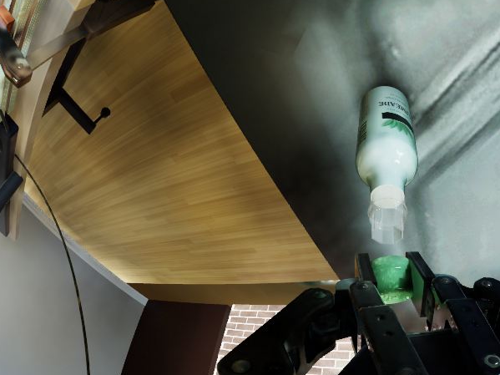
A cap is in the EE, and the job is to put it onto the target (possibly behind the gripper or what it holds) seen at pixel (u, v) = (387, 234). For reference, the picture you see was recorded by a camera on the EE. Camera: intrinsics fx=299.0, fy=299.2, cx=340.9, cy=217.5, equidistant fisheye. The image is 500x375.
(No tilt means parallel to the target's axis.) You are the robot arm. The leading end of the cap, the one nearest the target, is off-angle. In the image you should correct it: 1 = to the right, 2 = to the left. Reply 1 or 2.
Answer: 1
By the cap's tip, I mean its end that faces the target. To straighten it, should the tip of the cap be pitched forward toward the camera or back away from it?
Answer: The tip should be pitched back away from the camera.
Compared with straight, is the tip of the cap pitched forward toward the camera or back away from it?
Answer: The tip is pitched forward toward the camera.
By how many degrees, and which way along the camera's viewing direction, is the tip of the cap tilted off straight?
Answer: 9.2° toward the camera
